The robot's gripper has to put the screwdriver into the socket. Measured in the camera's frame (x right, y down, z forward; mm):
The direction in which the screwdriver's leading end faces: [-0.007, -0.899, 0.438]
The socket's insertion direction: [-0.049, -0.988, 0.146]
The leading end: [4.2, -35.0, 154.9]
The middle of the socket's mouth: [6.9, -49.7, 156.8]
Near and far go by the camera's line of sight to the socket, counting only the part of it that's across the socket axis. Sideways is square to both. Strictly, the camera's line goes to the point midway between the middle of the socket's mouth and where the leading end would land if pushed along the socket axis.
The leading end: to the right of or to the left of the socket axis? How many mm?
Left, 3 mm

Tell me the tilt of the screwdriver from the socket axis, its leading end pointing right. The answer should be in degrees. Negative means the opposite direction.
+1

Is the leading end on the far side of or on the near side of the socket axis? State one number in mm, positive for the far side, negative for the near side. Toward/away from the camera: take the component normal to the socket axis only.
0

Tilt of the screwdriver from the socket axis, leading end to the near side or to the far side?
Far side
